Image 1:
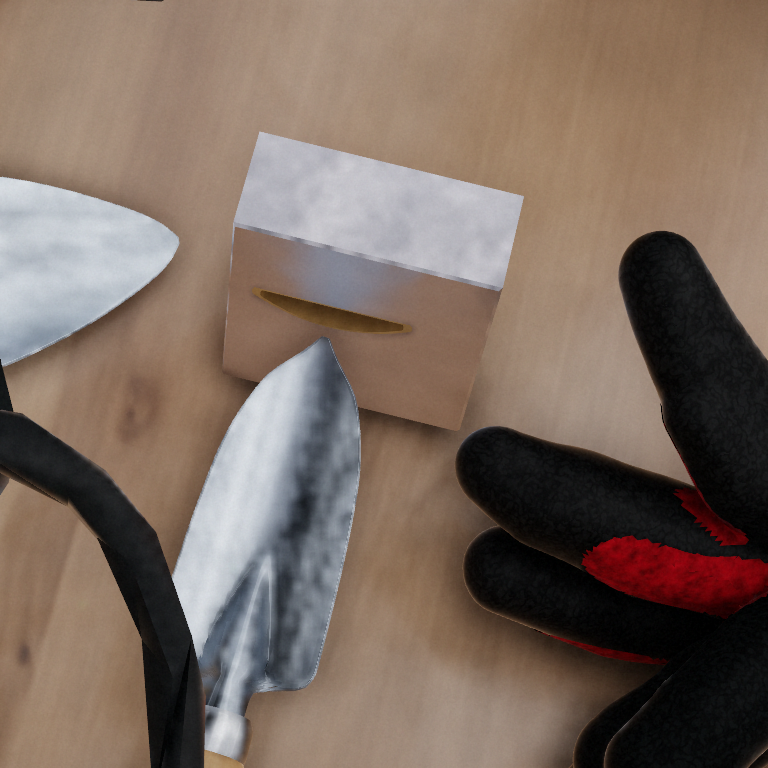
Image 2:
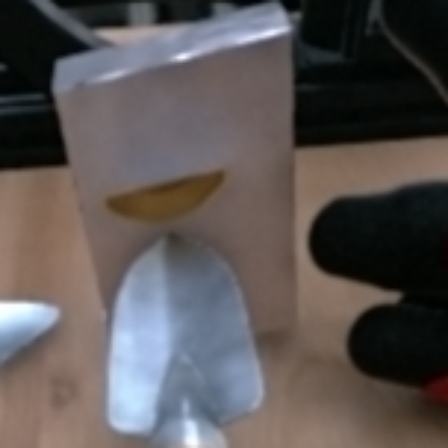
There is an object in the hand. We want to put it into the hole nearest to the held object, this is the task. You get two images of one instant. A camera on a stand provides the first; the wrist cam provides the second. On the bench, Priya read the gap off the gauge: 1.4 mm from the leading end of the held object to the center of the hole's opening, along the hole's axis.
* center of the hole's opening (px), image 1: (330, 317)
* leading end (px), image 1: (325, 337)
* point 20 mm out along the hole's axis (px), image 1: (306, 408)
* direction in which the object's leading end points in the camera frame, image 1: [0.26, -0.92, 0.31]
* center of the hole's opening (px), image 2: (166, 202)
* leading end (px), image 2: (169, 232)
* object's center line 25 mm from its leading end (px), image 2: (174, 295)
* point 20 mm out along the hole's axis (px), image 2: (170, 240)
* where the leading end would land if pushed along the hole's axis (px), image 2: (169, 230)
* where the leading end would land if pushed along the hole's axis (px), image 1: (327, 331)

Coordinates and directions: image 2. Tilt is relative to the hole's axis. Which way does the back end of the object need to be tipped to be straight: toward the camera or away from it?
The back end needs to be tipped toward the camera.

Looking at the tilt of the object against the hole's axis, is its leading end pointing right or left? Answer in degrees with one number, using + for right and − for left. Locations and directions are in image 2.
1

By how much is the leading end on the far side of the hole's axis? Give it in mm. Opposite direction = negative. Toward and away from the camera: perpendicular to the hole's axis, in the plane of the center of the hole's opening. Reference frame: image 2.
6.4

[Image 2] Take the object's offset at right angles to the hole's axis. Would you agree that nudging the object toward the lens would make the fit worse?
No

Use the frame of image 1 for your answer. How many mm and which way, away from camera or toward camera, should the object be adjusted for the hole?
6.4 mm toward the camera.

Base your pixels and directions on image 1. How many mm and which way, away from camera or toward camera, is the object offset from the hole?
6.4 mm away from the camera.
